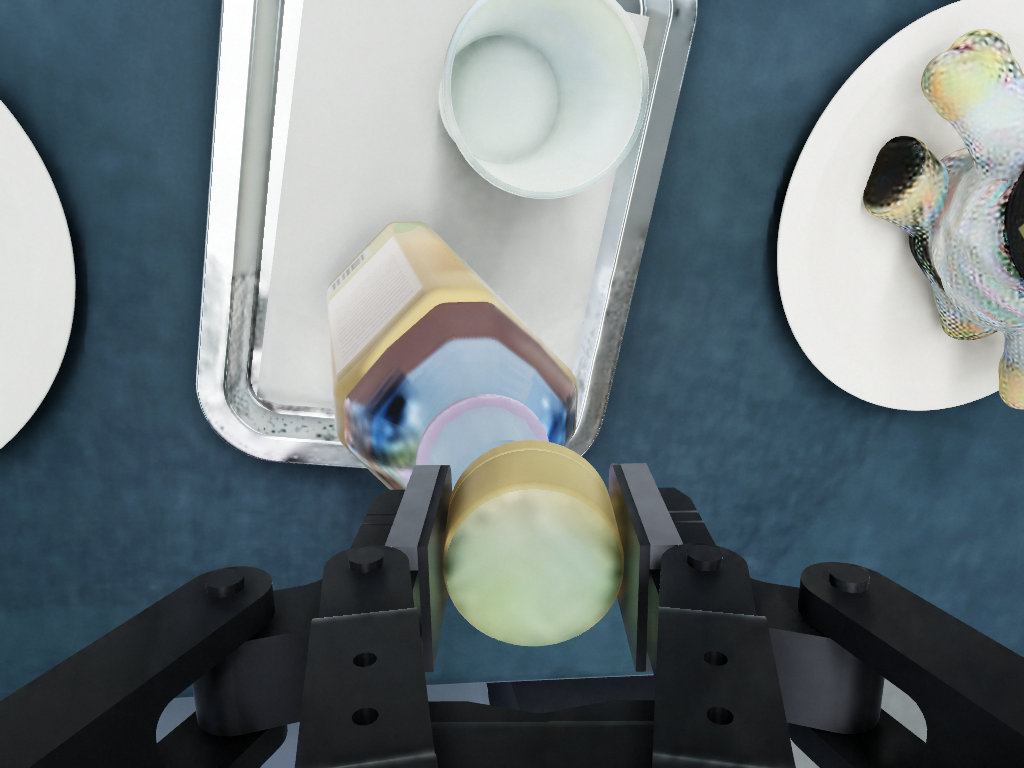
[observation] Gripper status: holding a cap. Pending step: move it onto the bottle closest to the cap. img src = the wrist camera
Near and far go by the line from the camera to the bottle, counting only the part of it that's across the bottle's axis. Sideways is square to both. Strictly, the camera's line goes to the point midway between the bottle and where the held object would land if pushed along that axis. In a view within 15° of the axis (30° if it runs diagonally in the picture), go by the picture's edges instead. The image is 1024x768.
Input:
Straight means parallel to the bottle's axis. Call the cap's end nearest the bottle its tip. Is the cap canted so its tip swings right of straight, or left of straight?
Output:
Right
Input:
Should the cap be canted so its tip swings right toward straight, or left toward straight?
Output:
Left
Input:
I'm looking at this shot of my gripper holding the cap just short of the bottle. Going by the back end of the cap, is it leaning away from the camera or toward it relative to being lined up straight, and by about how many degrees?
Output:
Toward the camera, 7°
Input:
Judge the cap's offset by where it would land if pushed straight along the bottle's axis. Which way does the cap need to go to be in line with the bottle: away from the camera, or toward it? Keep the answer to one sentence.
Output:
It needs to go away from the camera.
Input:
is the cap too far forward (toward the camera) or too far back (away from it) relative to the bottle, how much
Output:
too far forward, 6.8 mm
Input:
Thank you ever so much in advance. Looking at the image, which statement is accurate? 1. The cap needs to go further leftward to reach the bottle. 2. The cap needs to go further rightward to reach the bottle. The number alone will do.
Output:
1
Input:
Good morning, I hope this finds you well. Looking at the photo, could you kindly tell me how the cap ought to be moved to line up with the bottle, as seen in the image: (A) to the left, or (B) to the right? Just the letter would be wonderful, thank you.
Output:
A
